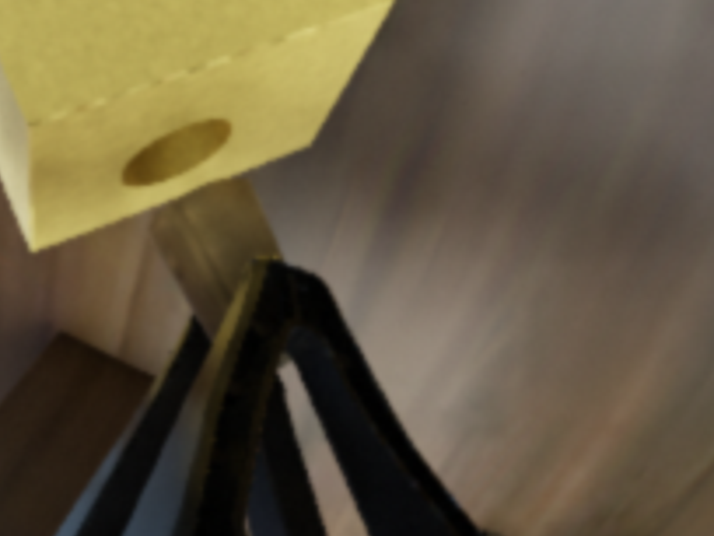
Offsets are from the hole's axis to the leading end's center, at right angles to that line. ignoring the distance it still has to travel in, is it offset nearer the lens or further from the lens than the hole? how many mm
nearer the lens, 6.3 mm

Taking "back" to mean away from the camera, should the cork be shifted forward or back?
back

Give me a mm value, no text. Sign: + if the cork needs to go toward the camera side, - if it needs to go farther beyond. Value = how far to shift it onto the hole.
-6.3

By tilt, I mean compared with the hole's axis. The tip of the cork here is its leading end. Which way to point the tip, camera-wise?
Toward the camera.
